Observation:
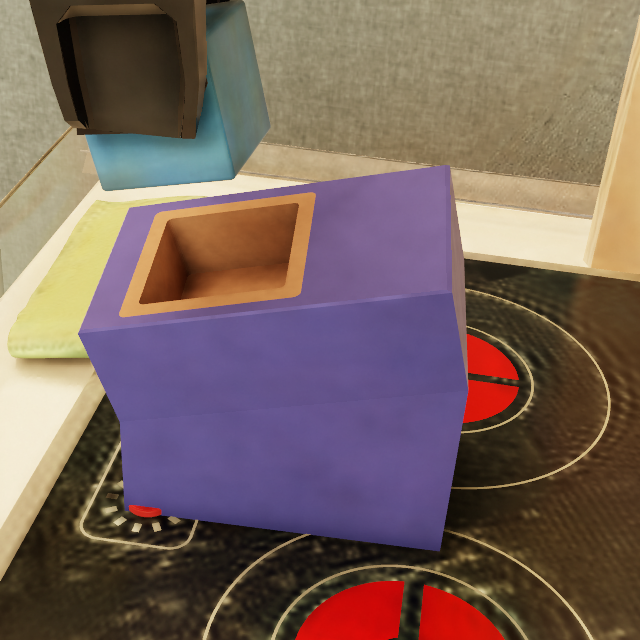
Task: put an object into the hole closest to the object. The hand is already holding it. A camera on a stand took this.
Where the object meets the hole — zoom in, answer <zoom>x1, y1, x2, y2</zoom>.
<zoom>80, 80, 380, 380</zoom>
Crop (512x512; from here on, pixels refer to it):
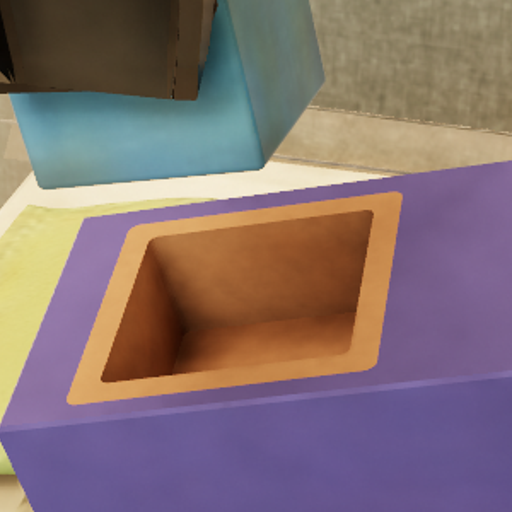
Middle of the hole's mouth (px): (242, 292)
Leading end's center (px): (188, 135)
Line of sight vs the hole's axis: 57°
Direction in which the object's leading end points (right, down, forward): [0.18, 0.85, 0.49]
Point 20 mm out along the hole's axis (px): (201, 170)
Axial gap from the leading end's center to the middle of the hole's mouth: 25.7 mm
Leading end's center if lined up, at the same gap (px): (189, 133)
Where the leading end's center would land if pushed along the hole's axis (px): (242, 294)
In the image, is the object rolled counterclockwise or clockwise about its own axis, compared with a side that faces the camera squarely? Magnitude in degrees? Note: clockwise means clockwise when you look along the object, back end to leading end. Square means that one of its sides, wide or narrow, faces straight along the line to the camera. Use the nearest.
Clockwise, 25°
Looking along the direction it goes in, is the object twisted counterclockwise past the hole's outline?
No.
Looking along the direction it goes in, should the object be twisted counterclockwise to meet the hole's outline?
Yes.
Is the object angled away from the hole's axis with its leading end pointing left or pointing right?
Left
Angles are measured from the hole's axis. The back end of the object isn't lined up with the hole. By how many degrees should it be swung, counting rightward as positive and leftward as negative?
-4°
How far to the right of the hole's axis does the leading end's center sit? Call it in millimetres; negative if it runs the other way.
-0.2
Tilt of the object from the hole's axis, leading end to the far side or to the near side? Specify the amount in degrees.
Near side, 9°
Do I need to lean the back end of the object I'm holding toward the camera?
Yes.
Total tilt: 10°
